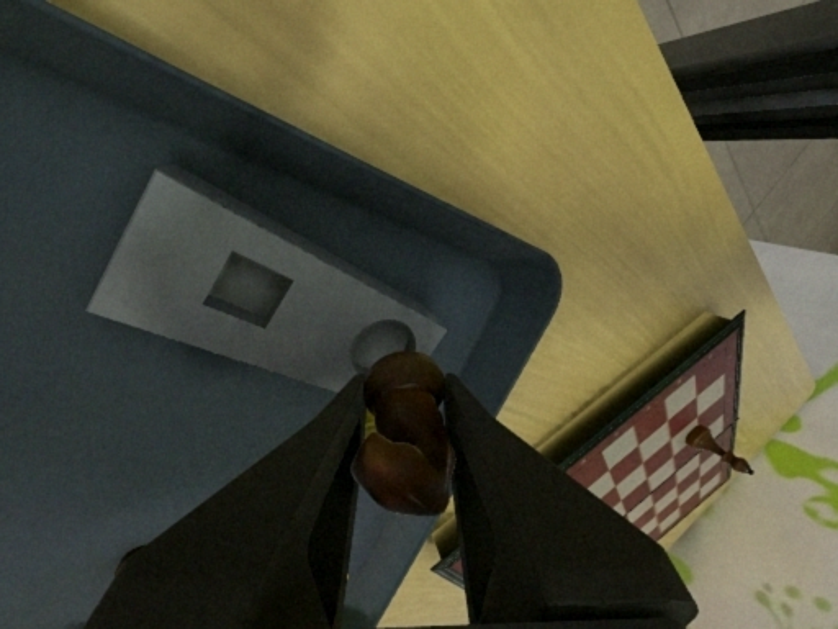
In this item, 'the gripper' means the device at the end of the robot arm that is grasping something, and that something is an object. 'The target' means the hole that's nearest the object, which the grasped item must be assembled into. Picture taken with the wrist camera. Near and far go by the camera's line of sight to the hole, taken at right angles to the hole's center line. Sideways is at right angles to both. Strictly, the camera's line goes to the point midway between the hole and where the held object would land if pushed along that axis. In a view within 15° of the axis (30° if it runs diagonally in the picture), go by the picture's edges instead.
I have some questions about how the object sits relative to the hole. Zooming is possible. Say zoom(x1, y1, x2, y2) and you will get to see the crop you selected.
zoom(270, 220, 610, 560)
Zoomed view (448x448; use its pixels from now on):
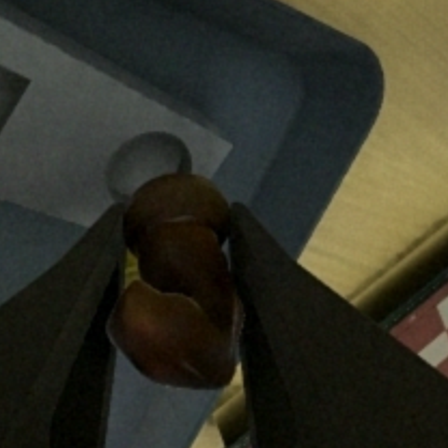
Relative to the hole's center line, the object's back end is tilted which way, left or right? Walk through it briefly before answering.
Leading end at [175, 212]
30 mm back along its center line: [192, 307]
If it were straight, that would be at [221, 293]
The difference has a component of 32.6 px left
At about 4.75 px/mm, that's 32.6 / 4.75 = 6.9 mm
Its back end leans asin(6.9 / 30) = 13° that way, so its leading end points right
=> left
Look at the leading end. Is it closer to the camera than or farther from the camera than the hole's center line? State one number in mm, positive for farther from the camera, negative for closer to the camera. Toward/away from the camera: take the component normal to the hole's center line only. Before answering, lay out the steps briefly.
Leading end at [175, 212], hole at [149, 172]
Gap along the axis ≈ 33.9 mm
Pushed straight in, it lands at [141, 154]
Its miss has a component of 19.8 px closer to the camera
Scale that way ≈ 2.45 px/mm
Offset = 19.8 / 2.45 = 8.1 mm
=> -8.1
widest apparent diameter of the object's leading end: 104 px
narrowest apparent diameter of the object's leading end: 78 px
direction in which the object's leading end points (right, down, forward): [-0.16, -0.50, 0.85]
